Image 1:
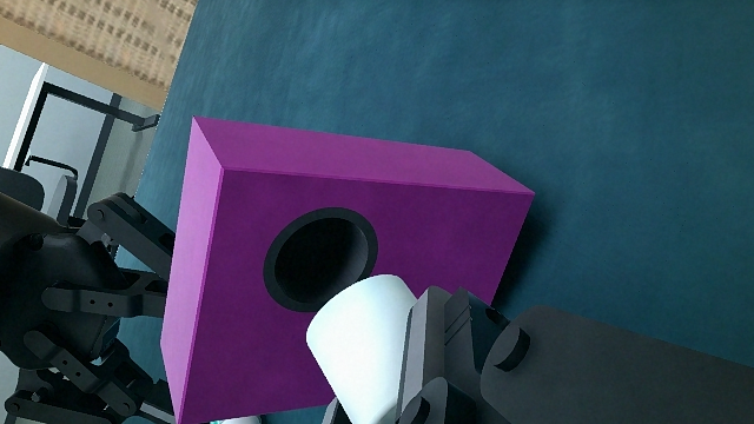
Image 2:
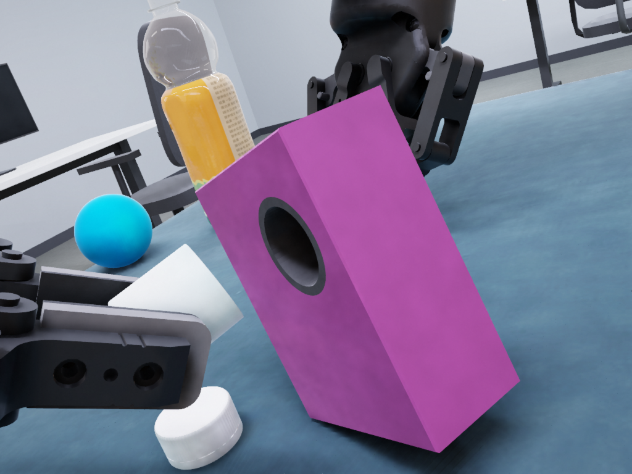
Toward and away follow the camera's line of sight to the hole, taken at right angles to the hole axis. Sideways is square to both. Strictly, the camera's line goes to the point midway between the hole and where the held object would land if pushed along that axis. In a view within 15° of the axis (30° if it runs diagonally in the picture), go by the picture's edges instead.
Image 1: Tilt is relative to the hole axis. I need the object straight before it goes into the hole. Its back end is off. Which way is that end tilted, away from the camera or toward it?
Away from the camera.
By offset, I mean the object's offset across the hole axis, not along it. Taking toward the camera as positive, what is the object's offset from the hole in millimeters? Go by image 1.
2.8 mm
